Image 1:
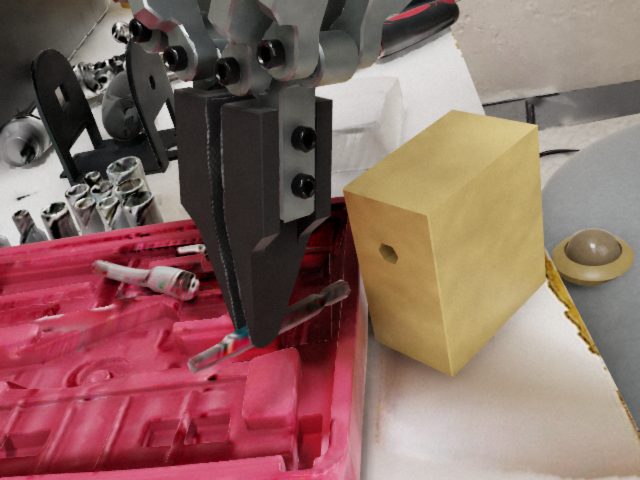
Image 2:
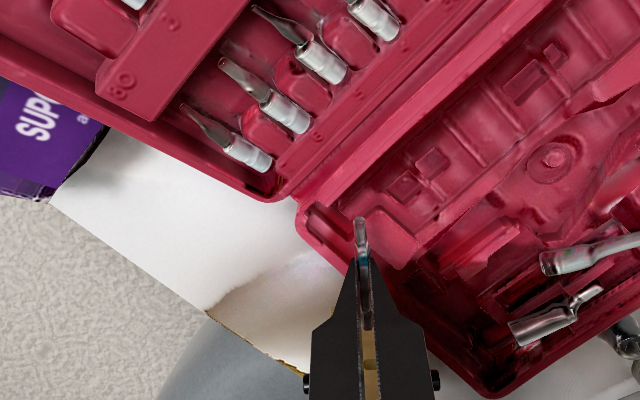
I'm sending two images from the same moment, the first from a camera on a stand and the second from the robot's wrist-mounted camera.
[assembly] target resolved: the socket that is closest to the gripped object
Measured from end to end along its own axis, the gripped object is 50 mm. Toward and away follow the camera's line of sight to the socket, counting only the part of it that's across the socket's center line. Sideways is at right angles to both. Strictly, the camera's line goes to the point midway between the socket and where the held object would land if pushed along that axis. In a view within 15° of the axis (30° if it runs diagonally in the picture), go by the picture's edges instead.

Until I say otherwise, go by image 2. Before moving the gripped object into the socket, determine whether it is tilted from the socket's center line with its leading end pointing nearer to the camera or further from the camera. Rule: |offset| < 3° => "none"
further
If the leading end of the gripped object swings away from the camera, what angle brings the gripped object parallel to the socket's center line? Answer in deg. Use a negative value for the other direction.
-13.0
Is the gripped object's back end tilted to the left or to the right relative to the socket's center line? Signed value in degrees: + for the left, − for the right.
-0.8
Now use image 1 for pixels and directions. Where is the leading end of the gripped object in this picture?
(345, 287)
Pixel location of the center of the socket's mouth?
(388, 253)
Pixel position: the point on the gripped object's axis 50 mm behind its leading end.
(190, 365)
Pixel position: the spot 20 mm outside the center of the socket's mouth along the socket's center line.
(340, 293)
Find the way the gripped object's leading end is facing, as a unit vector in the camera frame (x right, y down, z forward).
[0.72, -0.31, 0.62]
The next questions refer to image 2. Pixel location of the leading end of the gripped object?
(367, 326)
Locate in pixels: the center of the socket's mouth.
(370, 364)
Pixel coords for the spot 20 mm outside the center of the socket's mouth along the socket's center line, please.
(367, 321)
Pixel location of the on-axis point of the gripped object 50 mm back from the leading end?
(361, 219)
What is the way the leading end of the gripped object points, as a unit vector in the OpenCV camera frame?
[0.10, 0.82, 0.57]
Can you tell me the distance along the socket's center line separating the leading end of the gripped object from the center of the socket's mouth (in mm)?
18.0 mm
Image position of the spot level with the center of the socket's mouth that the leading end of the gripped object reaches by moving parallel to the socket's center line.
(370, 365)
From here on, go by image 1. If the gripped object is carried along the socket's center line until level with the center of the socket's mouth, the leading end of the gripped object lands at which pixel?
(388, 252)
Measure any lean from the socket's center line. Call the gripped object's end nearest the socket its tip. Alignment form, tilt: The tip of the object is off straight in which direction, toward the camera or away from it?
The tip is off straight by 8.5° away from the camera.
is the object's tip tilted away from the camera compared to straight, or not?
yes
